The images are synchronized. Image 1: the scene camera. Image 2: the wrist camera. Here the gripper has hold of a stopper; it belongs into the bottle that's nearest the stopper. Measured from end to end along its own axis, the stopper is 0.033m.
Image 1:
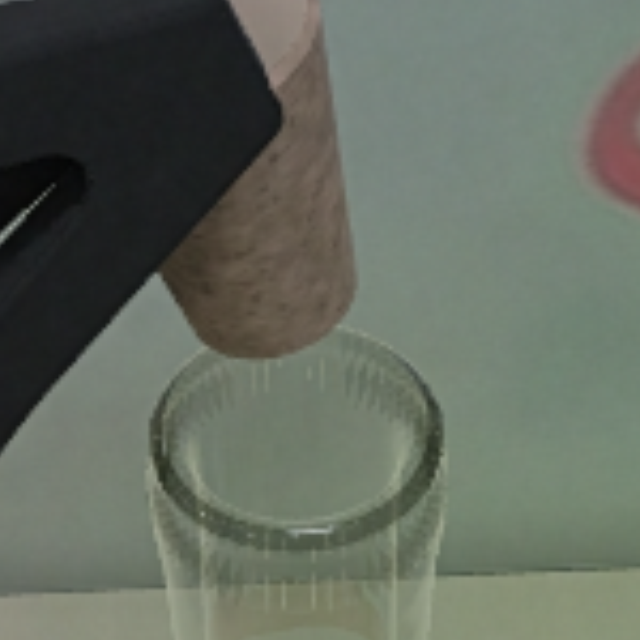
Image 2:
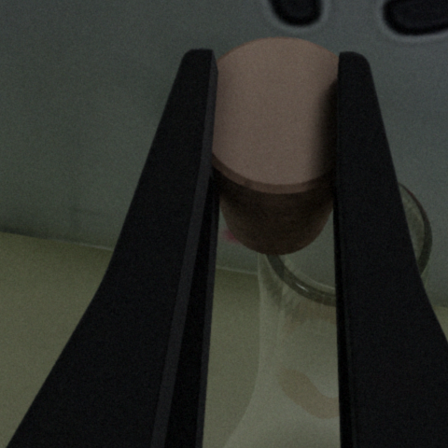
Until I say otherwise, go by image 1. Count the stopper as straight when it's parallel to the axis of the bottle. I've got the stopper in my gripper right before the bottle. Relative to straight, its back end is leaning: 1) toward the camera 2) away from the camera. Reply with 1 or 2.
1
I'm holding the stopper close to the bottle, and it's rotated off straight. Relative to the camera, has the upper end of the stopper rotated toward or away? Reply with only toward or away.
toward
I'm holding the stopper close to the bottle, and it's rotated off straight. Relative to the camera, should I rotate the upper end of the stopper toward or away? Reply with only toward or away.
away
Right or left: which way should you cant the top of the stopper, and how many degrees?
Right, 11 degrees
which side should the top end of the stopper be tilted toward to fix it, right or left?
right
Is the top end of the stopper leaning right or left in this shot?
Left.
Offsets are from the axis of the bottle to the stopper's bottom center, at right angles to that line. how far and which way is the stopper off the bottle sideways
1.7 mm left
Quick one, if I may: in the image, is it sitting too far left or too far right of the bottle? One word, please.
left
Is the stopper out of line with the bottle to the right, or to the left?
left
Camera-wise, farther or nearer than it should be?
Farther
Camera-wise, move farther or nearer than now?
Nearer
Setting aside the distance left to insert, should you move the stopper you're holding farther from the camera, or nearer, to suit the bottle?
Nearer
